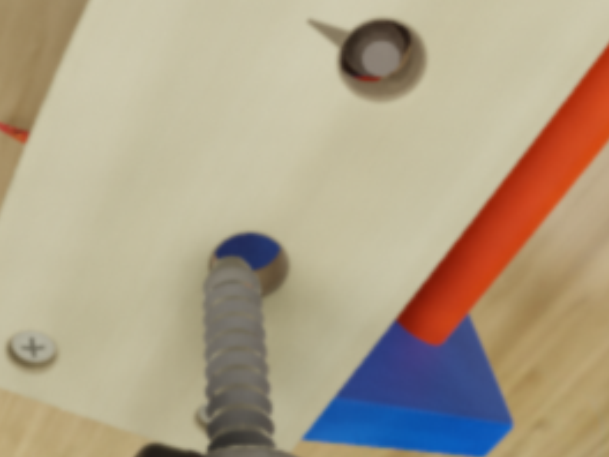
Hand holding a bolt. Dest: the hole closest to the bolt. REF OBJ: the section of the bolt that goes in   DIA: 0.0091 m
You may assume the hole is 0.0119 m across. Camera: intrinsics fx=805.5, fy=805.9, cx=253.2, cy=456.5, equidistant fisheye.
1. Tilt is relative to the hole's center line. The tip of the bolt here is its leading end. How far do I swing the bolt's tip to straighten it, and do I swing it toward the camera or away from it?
10°, away from the camera
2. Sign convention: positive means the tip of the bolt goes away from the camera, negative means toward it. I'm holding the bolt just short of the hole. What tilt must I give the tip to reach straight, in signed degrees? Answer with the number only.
10
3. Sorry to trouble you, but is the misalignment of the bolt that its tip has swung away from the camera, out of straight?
No
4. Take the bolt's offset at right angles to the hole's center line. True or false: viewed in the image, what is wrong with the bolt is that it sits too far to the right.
False
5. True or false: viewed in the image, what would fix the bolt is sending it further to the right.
True
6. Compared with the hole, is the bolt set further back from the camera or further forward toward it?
Further forward
